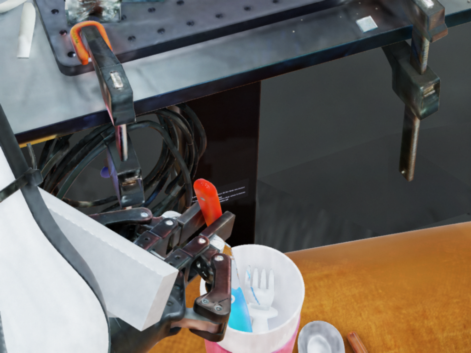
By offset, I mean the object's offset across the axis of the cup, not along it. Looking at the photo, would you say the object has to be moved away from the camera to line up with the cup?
Yes

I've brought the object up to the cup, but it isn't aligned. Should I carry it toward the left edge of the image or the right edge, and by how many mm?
The right edge, 16 mm

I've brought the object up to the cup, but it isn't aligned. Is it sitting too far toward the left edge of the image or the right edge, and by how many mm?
The left edge, 16 mm

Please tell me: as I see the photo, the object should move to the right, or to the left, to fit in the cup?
To the right

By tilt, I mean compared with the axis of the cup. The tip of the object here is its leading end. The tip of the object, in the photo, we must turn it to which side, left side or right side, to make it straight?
left

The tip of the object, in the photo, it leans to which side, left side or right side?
right

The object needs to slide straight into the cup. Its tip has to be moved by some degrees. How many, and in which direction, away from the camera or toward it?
11 degrees, toward the camera.
